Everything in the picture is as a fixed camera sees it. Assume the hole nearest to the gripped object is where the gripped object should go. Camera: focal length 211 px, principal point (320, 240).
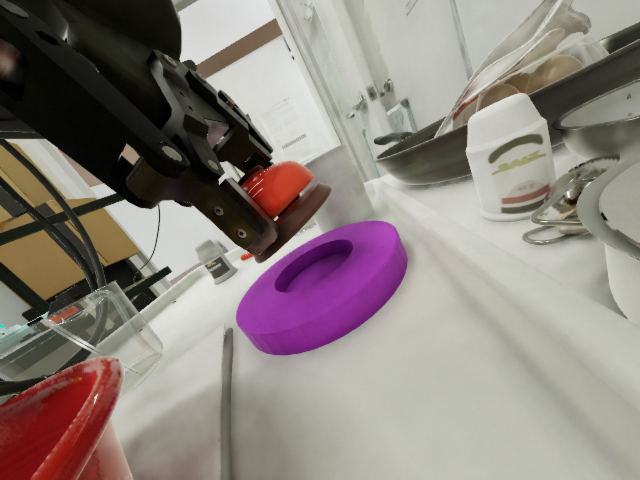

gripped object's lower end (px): (295, 225)
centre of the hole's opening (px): (312, 263)
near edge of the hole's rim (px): (322, 279)
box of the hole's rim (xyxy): [274, 239, 352, 292]
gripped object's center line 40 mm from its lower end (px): (250, 182)
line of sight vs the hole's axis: 69°
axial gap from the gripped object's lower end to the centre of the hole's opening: 38 mm
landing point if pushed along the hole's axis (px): (320, 269)
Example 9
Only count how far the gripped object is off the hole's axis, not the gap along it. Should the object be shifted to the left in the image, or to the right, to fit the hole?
It should be shifted to the left.
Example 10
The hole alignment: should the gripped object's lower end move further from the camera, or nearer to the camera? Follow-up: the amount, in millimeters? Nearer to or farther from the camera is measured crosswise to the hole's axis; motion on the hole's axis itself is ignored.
Can't tell exactly from this view: probably between 16 mm further and 26 mm further. I'd look again from closer, or from another side.
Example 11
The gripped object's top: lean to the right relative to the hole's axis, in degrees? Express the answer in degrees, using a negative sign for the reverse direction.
-16
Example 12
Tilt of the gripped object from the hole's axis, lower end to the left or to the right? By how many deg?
right, 16°
